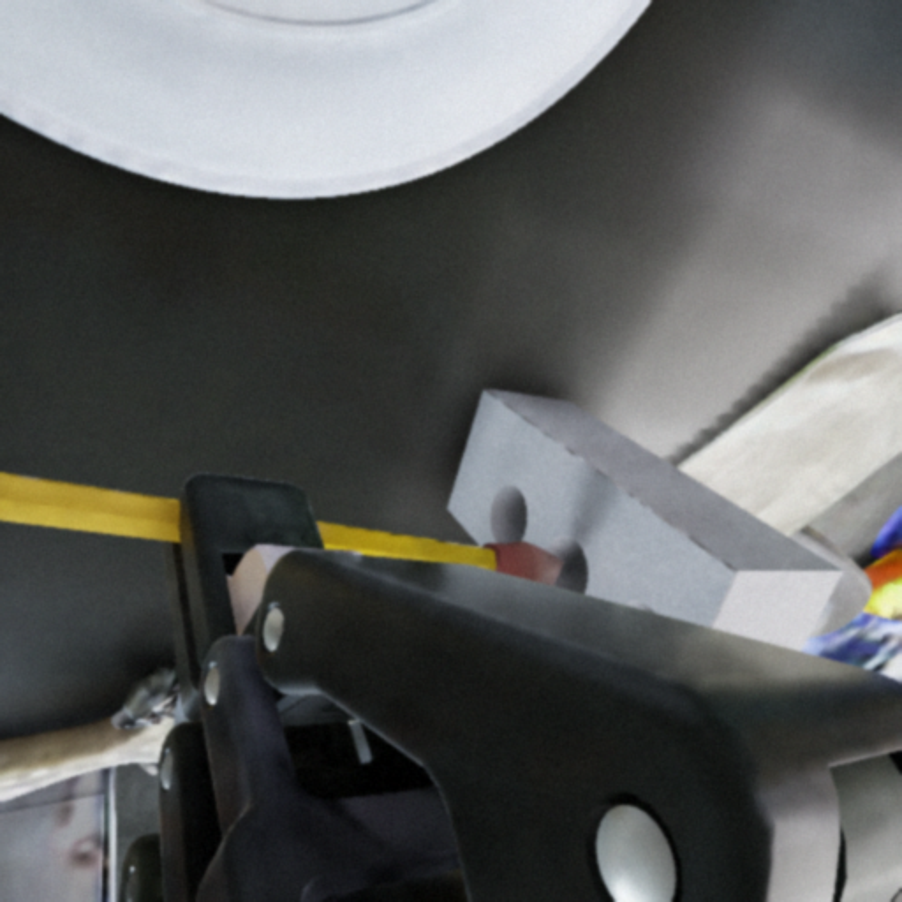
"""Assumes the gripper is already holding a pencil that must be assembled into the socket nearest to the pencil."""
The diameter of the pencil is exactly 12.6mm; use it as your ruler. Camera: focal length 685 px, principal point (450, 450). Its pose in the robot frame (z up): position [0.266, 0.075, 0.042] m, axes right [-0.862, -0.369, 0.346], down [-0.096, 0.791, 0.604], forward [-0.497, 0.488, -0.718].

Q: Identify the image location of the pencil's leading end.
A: (556, 573)

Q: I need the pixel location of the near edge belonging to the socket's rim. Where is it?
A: (588, 572)

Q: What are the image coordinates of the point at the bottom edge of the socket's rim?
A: (564, 610)

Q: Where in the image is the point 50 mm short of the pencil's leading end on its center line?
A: (374, 548)

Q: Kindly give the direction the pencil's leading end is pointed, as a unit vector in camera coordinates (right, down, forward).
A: [0.82, 0.20, 0.54]

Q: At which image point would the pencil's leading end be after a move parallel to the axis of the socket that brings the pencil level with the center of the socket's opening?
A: (564, 573)

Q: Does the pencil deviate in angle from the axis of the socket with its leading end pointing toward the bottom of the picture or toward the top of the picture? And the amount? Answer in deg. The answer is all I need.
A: down, 6°

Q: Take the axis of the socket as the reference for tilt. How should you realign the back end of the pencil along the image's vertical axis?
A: Tilt it down

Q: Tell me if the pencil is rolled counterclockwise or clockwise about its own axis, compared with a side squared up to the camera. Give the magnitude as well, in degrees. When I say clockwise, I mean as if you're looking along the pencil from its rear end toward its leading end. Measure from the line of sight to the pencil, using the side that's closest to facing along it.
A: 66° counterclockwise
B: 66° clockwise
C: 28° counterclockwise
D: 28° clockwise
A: D

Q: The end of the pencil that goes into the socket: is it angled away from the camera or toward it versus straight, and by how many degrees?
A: Away from the camera, 5°

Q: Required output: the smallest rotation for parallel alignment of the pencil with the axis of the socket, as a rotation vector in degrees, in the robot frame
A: [0, -1, 8]

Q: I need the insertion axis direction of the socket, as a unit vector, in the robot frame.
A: [-1.00, -0.01, 0.00]
